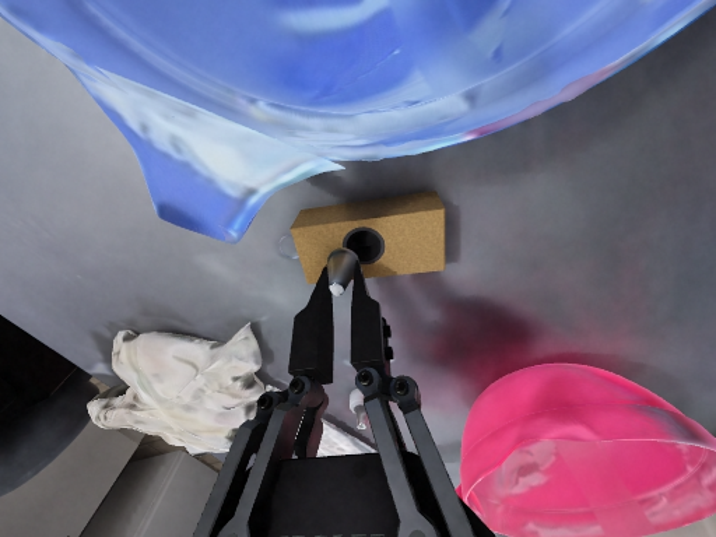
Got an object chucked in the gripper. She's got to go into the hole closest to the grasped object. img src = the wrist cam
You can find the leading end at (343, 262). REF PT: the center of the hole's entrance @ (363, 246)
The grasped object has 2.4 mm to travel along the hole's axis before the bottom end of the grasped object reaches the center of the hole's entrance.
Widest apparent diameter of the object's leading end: 32 px
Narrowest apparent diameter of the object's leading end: 28 px
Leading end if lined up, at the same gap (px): (363, 248)
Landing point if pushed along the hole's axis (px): (343, 260)
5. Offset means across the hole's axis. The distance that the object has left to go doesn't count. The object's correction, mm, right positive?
10.0 mm
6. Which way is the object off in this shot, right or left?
It's off to the left.
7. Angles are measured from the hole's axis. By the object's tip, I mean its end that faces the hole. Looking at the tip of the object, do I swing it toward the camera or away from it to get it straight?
Toward
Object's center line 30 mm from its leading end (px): (336, 291)
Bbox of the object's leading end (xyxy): [327, 247, 359, 276]
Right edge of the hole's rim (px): (381, 249)
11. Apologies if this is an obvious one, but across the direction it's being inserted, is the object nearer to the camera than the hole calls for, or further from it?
further
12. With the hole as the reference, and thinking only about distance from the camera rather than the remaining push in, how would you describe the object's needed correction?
Closer to the camera
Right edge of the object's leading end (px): (359, 264)
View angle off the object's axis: 28°
